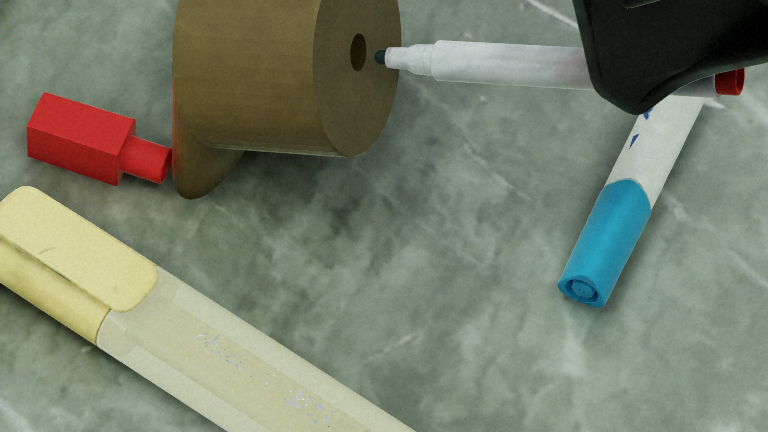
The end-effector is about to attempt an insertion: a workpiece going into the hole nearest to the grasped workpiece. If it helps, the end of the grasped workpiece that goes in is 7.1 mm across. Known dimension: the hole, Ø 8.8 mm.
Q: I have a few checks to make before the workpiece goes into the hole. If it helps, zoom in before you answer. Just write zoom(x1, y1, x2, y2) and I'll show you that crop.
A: zoom(310, 0, 490, 180)
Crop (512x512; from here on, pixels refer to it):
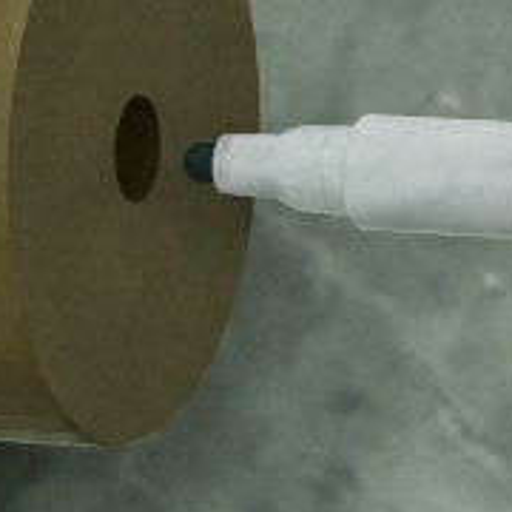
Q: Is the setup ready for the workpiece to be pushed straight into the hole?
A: Not yet. Move the workpiece 0.8 mm up in the image and 3.7 mm farther from the camera. Then push it straight in.
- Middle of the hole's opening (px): (137, 149)
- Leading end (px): (183, 161)
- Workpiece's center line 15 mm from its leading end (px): (355, 171)
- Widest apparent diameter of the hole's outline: 108 px
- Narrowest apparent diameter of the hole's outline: 46 px
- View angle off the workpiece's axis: 67 degrees
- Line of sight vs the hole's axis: 65 degrees
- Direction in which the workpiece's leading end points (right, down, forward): [-0.92, -0.07, 0.39]
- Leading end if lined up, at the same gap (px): (203, 152)
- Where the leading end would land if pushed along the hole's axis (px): (117, 157)
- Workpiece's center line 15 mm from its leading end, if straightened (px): (353, 170)
